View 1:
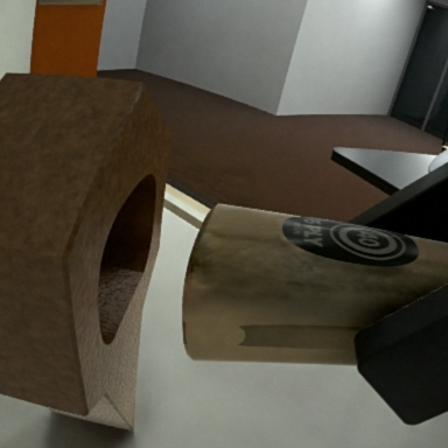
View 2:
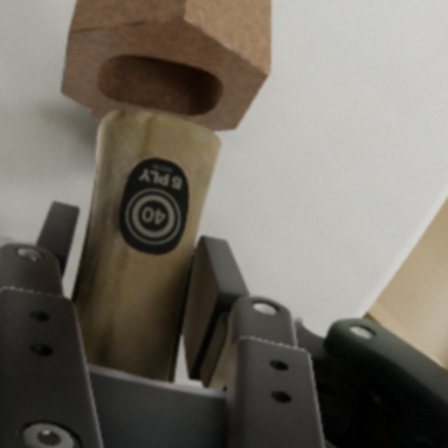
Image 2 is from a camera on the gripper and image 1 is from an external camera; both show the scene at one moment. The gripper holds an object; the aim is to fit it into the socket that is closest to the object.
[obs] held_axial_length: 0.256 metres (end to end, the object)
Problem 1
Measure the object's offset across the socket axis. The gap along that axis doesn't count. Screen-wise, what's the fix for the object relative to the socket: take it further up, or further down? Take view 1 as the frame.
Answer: Take it further up on the screen.

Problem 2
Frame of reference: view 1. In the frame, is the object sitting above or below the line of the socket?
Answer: Below

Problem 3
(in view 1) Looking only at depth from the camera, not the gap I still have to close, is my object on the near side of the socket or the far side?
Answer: It's on the far side.

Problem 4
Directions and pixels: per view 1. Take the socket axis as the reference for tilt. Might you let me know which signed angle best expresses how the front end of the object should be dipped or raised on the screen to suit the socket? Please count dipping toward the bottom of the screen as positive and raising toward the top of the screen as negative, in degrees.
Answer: -4.2°

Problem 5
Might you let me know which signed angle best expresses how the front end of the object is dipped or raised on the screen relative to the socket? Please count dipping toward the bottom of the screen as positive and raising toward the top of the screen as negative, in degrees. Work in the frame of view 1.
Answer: +4.2°

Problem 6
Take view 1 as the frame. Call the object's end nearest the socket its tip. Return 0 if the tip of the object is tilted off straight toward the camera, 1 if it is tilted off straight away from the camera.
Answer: 1

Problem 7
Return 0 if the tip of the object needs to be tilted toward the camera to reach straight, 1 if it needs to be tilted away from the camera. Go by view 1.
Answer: 0

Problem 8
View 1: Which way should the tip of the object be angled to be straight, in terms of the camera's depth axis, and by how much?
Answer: Toward the camera, 7.0°
